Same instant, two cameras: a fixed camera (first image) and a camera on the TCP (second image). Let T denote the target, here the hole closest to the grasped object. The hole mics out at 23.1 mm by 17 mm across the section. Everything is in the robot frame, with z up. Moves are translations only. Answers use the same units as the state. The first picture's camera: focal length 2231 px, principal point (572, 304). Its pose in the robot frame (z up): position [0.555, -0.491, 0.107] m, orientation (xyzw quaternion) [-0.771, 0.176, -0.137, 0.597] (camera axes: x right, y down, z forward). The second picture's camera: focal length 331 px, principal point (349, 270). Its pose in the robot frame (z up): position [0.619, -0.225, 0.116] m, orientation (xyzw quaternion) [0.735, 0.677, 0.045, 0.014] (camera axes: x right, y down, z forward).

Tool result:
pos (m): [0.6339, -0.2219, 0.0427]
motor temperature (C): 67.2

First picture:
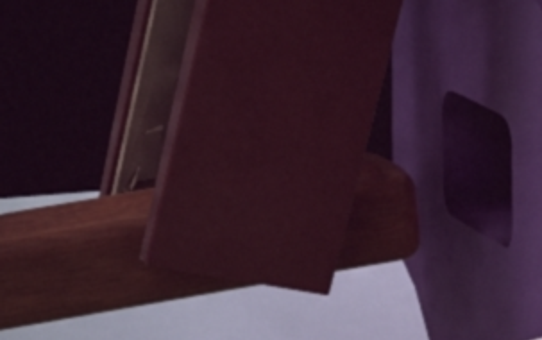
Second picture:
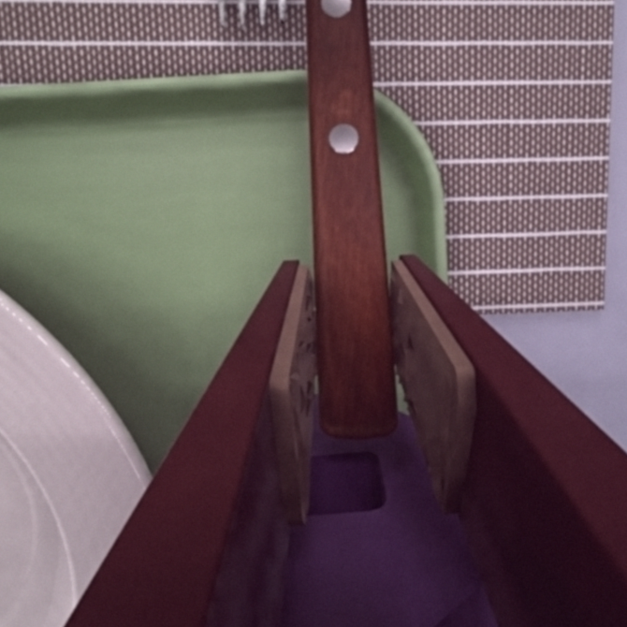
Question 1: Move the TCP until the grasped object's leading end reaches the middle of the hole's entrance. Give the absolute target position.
[0.6404, -0.2293, 0.0479]
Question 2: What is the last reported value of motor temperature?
67.2 C
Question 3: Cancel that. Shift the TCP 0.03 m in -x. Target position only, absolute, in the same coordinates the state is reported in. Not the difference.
[0.6039, -0.2219, 0.0427]
